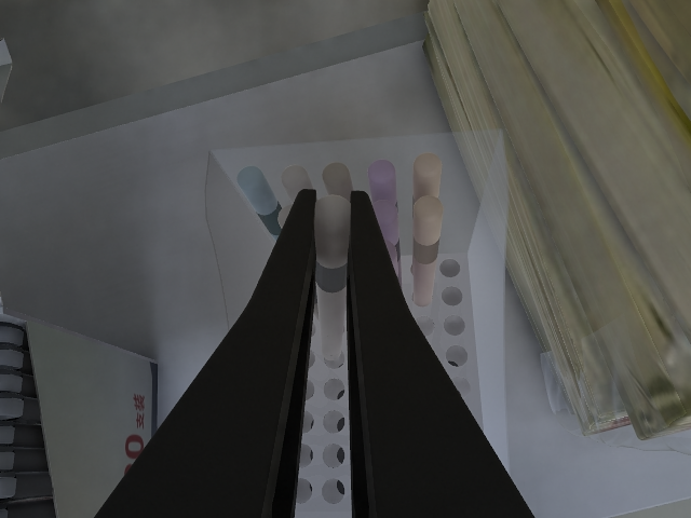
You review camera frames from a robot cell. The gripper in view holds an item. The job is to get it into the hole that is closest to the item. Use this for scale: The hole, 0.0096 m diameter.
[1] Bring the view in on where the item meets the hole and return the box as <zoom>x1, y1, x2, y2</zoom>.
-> <zoom>290, 300, 400, 410</zoom>
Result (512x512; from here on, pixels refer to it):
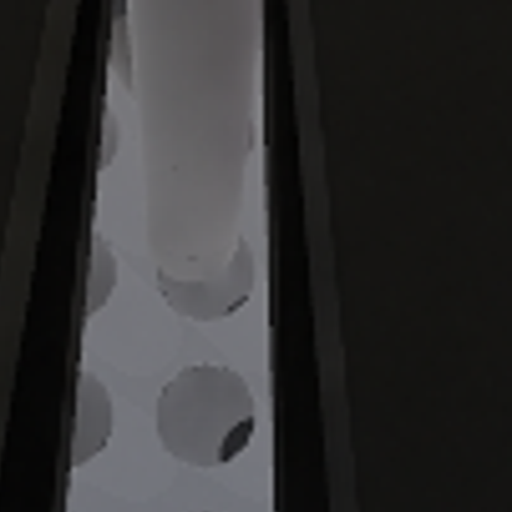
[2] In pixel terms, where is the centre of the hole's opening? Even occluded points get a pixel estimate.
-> (205, 270)
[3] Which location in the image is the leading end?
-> (192, 240)
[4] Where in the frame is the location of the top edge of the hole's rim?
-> (206, 220)
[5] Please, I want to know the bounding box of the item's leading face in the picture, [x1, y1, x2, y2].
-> [146, 195, 237, 285]
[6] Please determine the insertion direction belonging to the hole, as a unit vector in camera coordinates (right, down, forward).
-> [0.13, 0.35, 0.93]
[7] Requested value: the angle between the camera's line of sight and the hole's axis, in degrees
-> 12.9°
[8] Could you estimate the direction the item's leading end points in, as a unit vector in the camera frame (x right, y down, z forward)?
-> [-0.03, 0.37, 0.93]
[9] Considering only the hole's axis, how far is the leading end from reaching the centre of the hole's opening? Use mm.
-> Hard to tell from nearly end-on: about 0 to 23 mm. A look from the side would help.
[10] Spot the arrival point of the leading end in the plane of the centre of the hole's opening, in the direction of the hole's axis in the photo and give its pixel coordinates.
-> (203, 254)
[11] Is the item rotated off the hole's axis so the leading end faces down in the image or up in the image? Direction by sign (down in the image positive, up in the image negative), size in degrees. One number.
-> 0.8
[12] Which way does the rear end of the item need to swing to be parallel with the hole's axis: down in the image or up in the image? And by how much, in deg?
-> down, 0.8°
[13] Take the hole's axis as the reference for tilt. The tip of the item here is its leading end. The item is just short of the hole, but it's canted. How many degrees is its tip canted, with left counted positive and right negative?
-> +8.9°
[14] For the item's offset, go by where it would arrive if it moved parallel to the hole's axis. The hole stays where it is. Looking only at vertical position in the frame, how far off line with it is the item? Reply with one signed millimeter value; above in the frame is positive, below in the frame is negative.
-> +1.6 mm
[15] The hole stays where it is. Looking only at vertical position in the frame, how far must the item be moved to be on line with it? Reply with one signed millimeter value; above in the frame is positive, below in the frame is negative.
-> -1.6 mm
